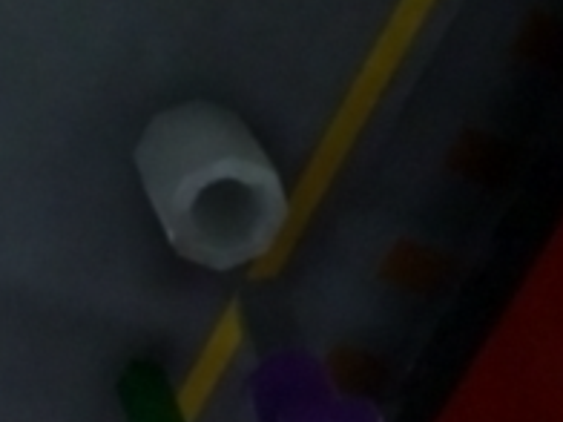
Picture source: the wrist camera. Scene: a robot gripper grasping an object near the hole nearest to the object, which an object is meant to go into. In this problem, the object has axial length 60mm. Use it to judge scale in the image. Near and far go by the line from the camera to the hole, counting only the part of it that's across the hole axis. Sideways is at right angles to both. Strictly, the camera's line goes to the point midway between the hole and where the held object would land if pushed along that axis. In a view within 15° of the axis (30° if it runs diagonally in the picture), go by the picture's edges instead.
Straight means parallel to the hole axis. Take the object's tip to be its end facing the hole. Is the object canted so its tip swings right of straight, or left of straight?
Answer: Right

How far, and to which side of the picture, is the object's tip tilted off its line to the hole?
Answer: 6° to the right

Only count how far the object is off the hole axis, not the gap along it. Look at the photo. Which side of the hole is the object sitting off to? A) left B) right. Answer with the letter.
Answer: A

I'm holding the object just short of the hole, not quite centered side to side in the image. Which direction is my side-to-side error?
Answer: Leftward.

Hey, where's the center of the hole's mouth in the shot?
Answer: (227, 214)

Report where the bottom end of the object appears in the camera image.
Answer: (256, 291)

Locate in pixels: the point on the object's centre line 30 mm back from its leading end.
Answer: (297, 410)

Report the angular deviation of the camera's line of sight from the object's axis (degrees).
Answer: 36°

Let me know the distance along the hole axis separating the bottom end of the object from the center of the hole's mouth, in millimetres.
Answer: 24.0 mm

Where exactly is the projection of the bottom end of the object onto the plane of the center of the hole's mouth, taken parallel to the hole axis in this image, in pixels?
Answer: (215, 217)
